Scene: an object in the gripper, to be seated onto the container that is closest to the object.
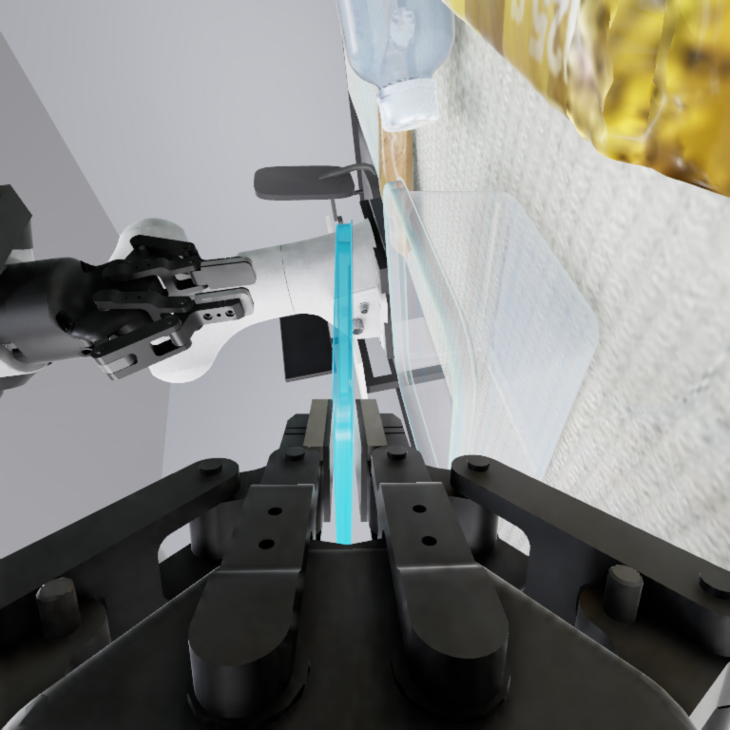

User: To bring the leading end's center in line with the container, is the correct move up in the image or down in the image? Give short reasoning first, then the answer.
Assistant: Leading end at (351, 400), container at (414, 369)
Gap along the axis ≈ 30.6 mm
Pushed straight on, it lands at (414, 388)
Its miss has a component of 18.1 px down in the image
Scale that way ≈ 2.16 px/mm
Offset = 18.1 / 2.16 = 8.4 mm
Answer: up
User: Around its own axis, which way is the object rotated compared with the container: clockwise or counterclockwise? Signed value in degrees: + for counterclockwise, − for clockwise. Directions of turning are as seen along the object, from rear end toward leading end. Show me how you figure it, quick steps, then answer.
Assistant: Across its leading end, its midline runs from (350, 319) to (352, 513)
Matched to the container, that would run from (350, 316) to (352, 516)
So it's rolled about 2° counterclockwise
Answer: 2
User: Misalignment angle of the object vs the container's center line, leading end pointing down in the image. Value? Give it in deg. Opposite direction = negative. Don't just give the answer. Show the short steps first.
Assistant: Leading end at (351, 400)
10 mm back along its center line: (330, 400)
If it were straight, that would be at (330, 404)
The difference has a component of 4.1 px up in the image
At about 2.12 px/mm, that's 4.1 / 2.12 = 1.9 mm
Its rear end leans asin(1.9 / 10) = 11° that way, so its leading end points down in the image
Answer: 11
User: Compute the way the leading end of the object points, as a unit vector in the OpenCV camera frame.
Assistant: [1.00, 0.00, 0.04]
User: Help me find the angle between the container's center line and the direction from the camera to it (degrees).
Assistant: 82
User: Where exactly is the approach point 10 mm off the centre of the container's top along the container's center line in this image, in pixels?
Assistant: (392, 374)
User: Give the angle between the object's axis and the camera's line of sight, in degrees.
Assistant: 89
